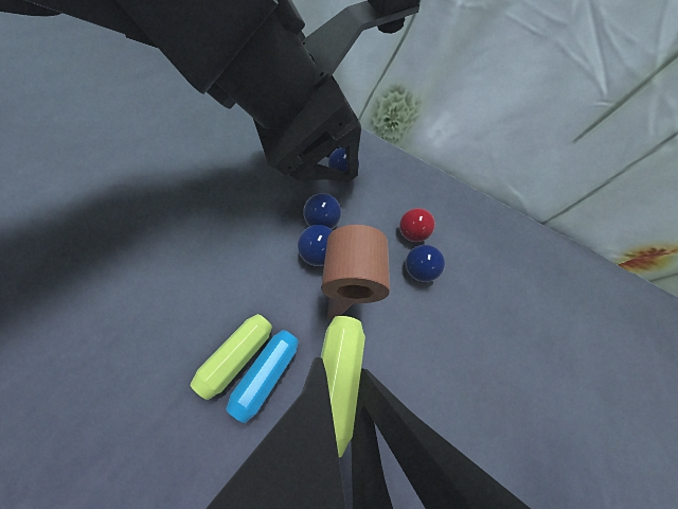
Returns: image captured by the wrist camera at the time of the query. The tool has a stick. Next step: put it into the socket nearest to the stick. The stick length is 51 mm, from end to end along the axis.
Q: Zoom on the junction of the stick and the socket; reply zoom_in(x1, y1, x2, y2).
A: zoom_in(270, 230, 480, 440)
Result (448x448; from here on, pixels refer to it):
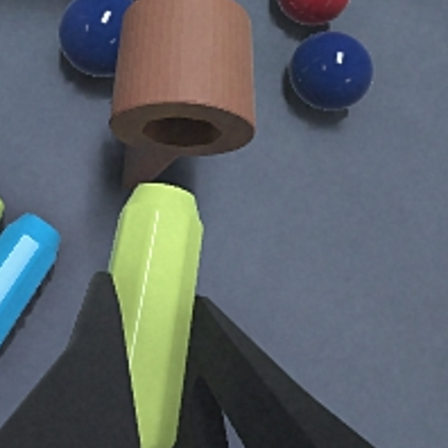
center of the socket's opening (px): [181, 132]
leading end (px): [165, 191]
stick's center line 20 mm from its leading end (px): [149, 284]
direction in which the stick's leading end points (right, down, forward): [0.19, -0.84, 0.50]
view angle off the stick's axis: 75.5 degrees
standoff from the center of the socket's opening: 16.0 mm
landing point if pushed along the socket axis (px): [169, 128]
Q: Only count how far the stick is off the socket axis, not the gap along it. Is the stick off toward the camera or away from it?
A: toward
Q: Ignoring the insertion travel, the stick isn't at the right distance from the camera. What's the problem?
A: It's too close to the camera.
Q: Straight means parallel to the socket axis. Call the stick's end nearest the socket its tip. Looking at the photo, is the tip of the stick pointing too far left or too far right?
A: It's pointing too far right.
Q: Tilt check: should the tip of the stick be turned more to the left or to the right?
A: left
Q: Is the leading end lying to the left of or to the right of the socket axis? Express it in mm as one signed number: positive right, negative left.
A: -3.1
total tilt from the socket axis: 6.6 degrees
